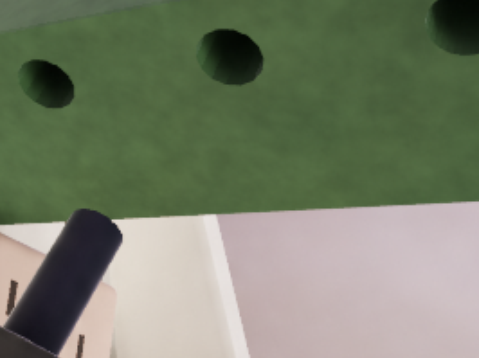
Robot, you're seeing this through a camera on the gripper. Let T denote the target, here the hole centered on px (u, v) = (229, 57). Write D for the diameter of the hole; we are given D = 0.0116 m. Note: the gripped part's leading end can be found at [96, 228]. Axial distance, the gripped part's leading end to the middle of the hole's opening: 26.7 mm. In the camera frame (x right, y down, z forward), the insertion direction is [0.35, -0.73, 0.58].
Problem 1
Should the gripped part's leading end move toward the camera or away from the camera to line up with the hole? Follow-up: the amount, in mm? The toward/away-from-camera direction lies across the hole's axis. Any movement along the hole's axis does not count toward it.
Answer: Toward, 22.9 mm
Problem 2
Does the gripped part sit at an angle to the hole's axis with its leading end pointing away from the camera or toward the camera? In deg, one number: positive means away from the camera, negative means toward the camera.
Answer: -5
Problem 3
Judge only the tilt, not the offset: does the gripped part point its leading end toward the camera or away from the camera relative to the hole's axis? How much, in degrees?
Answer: Toward, 5°
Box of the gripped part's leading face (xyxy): [70, 208, 122, 248]
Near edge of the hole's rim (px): [242, 32]
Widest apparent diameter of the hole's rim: 69 px
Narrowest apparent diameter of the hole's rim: 54 px
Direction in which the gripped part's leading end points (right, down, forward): [0.43, -0.75, 0.50]
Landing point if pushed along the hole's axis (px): [146, 126]
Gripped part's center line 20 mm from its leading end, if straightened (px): [52, 319]
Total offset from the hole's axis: 24.3 mm
